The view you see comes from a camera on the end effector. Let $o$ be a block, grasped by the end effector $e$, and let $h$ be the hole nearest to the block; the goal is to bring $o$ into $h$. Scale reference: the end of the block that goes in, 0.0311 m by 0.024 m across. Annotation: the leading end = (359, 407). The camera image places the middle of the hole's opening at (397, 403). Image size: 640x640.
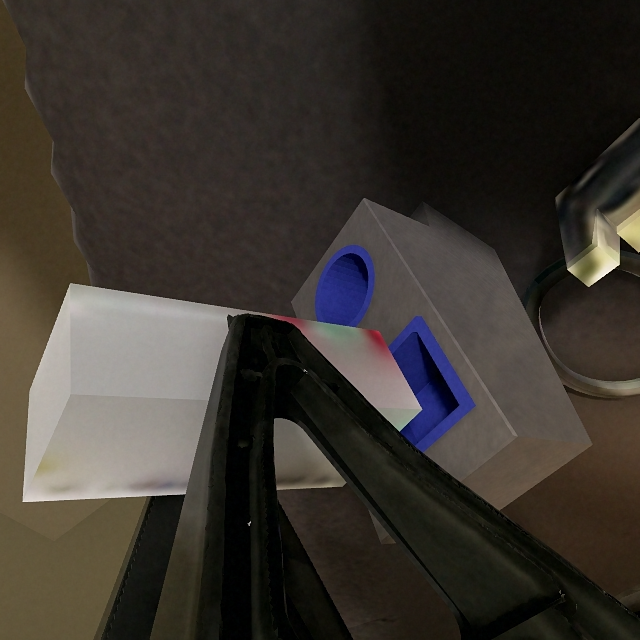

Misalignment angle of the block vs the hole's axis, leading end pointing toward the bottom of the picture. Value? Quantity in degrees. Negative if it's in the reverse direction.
-1
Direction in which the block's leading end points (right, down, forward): [0.79, 0.18, 0.59]
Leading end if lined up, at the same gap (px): (351, 397)
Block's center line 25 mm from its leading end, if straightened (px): (269, 395)
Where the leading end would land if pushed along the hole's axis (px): (405, 412)
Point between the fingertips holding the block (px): (231, 380)
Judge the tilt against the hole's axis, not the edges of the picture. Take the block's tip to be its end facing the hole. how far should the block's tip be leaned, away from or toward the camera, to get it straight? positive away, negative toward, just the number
-2°
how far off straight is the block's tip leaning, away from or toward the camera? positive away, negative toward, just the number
+2°
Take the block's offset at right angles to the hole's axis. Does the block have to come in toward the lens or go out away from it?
out
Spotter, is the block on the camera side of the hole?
Yes
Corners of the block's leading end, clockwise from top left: (376, 327), (422, 409), (342, 486), (311, 405)
